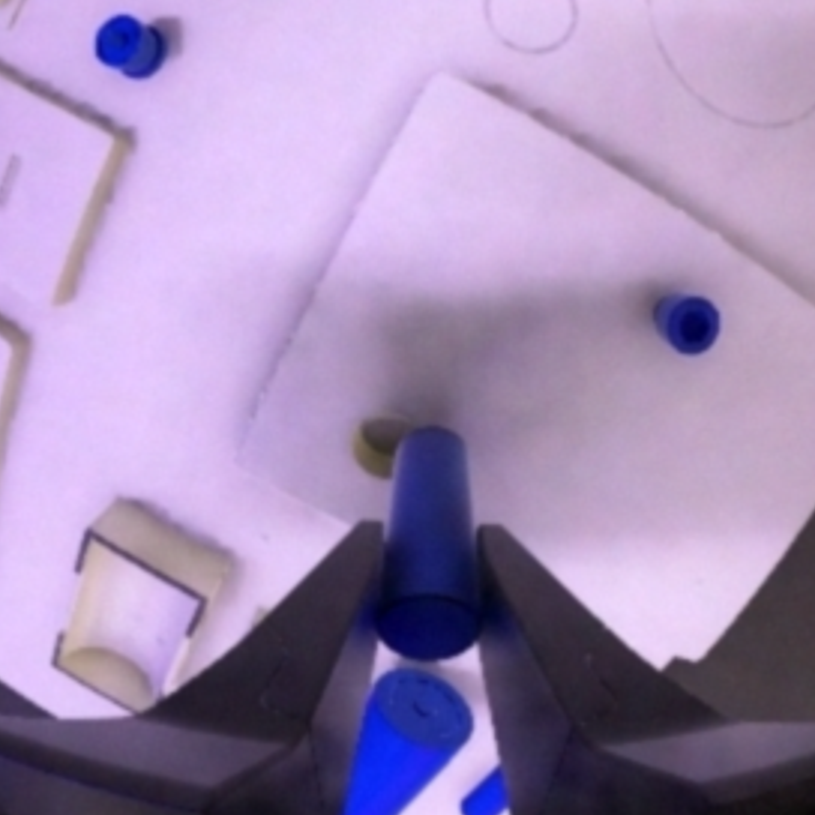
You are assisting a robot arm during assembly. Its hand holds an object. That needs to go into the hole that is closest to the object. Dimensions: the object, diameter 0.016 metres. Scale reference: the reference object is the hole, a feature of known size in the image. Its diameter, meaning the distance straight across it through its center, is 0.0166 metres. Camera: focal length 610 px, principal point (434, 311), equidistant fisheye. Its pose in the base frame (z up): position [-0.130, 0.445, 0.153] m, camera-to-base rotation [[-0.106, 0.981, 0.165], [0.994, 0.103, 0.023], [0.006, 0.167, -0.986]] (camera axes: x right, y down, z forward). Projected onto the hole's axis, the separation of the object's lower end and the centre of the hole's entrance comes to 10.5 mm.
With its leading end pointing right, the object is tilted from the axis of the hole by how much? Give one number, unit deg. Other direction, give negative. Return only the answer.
0
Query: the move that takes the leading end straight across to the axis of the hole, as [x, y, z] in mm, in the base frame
[3.0, -10.2, 0.0]
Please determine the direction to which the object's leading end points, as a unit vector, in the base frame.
[-0.17, 0.00, -0.99]
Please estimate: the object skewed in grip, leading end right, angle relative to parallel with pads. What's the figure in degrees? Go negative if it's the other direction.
+2
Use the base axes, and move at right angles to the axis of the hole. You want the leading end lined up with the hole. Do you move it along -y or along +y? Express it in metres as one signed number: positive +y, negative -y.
-0.0102
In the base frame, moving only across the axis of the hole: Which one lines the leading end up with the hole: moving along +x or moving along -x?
+x
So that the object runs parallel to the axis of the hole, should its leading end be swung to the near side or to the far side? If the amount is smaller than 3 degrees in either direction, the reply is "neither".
Far side
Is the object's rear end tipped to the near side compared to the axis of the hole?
No
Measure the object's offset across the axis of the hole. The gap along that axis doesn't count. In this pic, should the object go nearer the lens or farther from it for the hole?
Farther
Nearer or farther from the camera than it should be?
nearer
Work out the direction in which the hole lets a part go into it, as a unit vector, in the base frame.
[0.00, 0.00, -1.00]
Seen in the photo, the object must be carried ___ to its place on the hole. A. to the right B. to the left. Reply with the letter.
B
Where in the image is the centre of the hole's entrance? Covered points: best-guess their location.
(387, 446)
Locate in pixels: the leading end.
(432, 456)
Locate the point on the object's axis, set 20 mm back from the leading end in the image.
(431, 513)
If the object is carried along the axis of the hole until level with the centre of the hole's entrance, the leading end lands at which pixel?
(432, 439)
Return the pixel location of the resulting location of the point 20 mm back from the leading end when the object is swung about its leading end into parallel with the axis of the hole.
(432, 498)
